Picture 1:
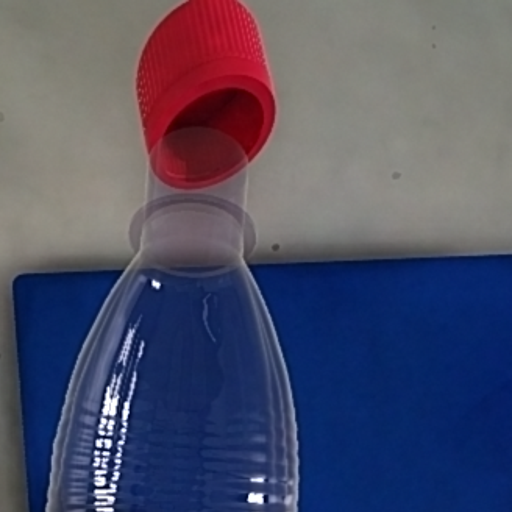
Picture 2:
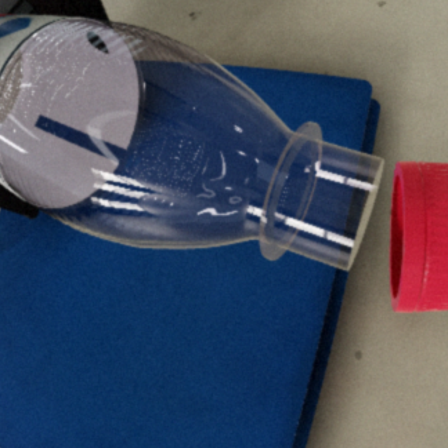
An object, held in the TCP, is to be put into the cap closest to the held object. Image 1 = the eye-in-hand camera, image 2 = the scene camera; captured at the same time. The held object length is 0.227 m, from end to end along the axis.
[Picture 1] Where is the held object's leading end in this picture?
(197, 172)
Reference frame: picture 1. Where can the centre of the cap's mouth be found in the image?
(210, 141)
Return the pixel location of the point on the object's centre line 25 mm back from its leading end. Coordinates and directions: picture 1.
(189, 275)
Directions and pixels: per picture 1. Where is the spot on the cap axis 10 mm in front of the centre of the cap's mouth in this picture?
(219, 182)
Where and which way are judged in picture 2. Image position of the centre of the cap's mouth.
(396, 236)
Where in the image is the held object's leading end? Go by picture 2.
(366, 215)
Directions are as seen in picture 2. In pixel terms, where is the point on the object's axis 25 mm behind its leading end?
(261, 181)
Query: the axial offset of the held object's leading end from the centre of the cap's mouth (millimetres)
6.2
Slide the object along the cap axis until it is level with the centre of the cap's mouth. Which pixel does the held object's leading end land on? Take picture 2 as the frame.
(395, 215)
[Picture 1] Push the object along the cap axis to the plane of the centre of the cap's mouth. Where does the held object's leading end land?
(192, 146)
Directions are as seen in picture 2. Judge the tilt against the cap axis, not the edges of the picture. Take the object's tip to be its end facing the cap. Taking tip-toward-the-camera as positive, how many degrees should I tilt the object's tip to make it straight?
-4.4 degrees
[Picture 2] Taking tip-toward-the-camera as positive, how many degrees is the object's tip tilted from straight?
4.4 degrees
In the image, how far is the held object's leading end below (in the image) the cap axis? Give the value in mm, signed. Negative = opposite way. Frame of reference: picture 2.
-4.4
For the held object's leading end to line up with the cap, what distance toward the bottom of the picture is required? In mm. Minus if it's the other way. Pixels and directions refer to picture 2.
4.4
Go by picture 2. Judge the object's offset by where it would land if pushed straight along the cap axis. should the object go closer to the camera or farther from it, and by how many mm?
closer to the camera, 1.5 mm
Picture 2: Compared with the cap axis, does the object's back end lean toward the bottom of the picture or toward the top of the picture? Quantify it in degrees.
16.6° up
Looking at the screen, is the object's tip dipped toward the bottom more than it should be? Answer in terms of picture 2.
Yes
